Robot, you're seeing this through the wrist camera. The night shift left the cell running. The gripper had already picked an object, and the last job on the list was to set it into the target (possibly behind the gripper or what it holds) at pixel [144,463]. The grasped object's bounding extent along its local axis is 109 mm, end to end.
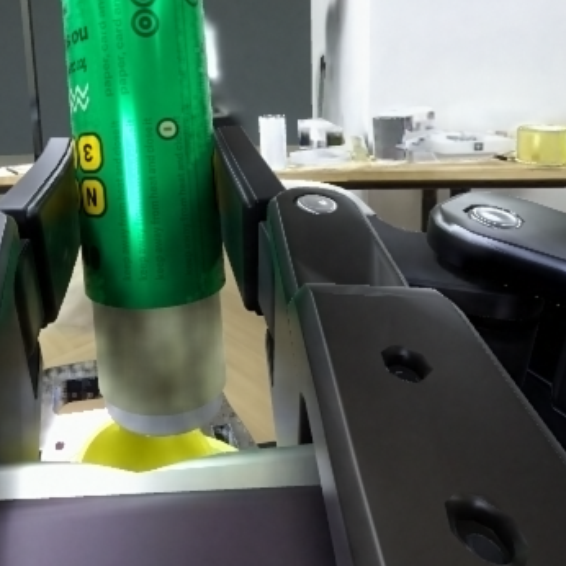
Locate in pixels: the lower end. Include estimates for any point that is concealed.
x=164, y=399

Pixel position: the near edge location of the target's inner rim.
x=146, y=530

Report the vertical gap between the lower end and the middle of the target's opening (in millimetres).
15 mm

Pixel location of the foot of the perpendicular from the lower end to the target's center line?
x=139, y=400

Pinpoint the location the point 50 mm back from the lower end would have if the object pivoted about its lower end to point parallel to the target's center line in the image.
x=148, y=168

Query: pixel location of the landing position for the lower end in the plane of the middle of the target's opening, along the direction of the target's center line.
x=168, y=462

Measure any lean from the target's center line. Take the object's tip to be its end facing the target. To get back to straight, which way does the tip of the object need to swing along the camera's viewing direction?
Away from the camera

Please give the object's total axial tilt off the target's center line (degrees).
9°
